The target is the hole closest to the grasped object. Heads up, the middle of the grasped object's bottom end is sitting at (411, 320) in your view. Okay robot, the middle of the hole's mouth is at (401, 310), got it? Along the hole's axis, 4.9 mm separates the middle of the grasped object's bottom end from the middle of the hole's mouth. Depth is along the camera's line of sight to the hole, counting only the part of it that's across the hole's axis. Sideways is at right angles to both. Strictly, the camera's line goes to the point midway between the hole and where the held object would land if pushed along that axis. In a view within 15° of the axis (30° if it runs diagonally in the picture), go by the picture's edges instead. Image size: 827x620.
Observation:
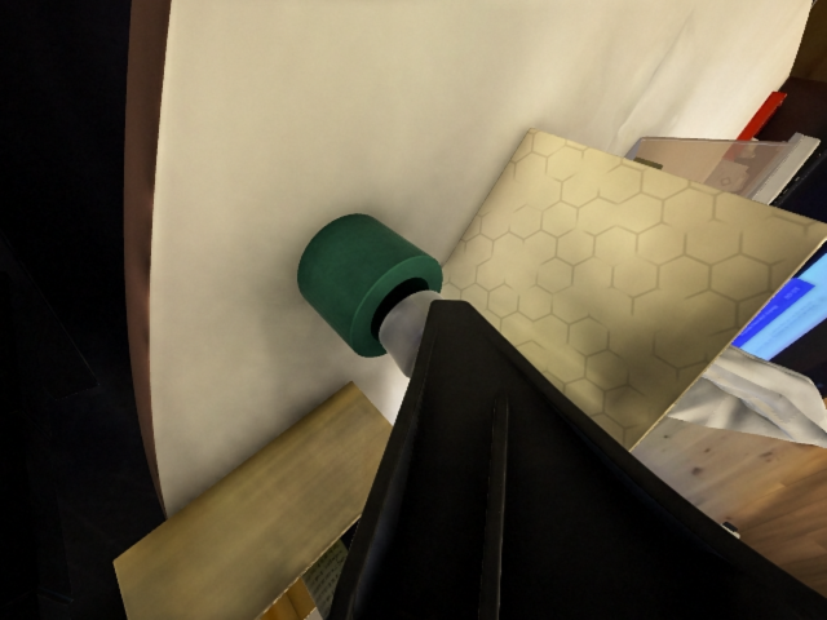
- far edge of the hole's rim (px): (414, 321)
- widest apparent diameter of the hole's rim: 78 px
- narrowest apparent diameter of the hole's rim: 38 px
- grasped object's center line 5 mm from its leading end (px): (418, 328)
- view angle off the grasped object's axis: 58°
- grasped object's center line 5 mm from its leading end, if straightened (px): (420, 327)
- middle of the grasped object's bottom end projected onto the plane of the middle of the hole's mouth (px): (402, 312)
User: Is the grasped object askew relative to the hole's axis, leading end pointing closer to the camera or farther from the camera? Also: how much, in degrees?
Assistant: farther, 5°
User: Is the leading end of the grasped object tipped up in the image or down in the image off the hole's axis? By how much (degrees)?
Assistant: up, 8°
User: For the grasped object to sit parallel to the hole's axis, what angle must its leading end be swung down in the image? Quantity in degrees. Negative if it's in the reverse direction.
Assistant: 8
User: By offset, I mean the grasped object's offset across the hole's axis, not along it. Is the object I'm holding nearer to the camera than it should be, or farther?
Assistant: It's farther than it should be.
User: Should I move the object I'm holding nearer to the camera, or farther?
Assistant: I should move it nearer.
